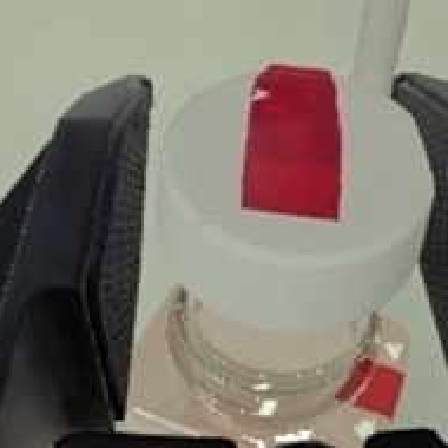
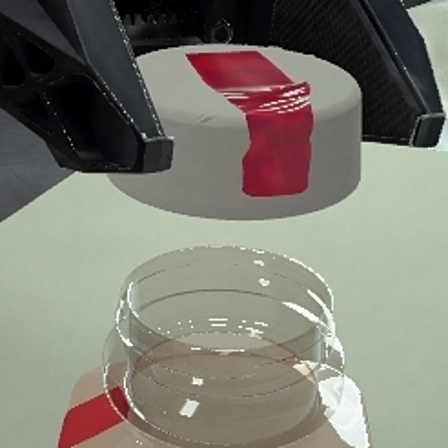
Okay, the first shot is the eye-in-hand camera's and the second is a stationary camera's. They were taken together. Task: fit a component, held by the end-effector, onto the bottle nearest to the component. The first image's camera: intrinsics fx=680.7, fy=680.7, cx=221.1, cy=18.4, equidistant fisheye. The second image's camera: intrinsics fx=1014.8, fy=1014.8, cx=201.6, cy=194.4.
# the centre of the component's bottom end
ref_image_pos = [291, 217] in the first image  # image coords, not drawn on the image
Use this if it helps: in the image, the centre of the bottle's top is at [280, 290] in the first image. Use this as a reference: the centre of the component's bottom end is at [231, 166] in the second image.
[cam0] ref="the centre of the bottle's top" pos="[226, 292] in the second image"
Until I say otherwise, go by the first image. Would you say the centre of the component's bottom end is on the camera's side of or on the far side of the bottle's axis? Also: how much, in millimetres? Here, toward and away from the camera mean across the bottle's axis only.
1.7 mm to the camera's side
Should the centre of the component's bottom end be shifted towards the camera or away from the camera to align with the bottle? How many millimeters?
1.7 mm away
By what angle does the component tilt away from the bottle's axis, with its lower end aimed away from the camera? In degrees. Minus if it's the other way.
0
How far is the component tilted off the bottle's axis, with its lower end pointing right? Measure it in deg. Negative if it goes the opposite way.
0
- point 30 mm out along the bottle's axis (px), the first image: [299, 173]
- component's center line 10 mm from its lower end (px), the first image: [297, 172]
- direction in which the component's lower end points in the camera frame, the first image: [-0.02, 0.83, 0.56]
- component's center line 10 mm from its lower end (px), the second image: [235, 106]
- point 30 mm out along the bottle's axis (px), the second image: [235, 122]
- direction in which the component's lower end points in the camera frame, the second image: [-0.03, 0.91, 0.41]
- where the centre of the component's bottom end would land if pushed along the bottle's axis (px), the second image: [225, 287]
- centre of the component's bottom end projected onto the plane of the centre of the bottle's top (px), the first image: [278, 297]
